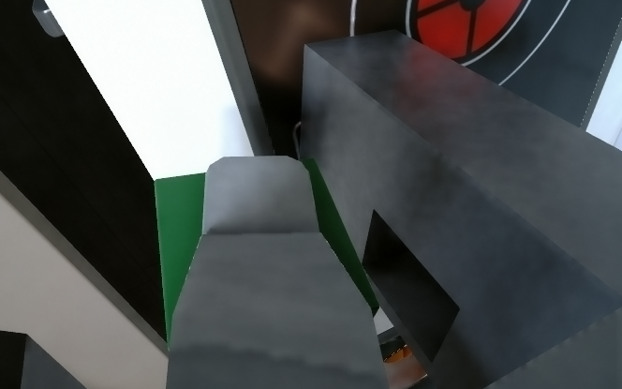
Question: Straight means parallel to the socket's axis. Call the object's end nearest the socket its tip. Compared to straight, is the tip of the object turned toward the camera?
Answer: Yes

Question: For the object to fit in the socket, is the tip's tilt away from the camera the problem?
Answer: No

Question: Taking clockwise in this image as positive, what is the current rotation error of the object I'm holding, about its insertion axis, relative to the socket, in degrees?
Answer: +9°

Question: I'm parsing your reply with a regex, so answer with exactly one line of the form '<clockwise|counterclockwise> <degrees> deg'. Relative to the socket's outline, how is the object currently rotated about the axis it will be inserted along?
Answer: clockwise 9 deg

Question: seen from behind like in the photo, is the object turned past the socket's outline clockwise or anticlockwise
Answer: clockwise

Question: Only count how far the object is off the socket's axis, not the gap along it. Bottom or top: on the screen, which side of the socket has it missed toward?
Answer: top

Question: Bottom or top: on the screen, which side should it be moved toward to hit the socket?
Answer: bottom

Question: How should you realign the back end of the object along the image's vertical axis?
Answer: Tilt it down

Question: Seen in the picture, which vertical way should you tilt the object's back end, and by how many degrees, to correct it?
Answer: Down, 7°

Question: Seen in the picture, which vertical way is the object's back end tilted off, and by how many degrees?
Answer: Up, 7°

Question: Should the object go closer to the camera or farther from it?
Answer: Farther

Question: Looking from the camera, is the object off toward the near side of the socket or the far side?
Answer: Near side
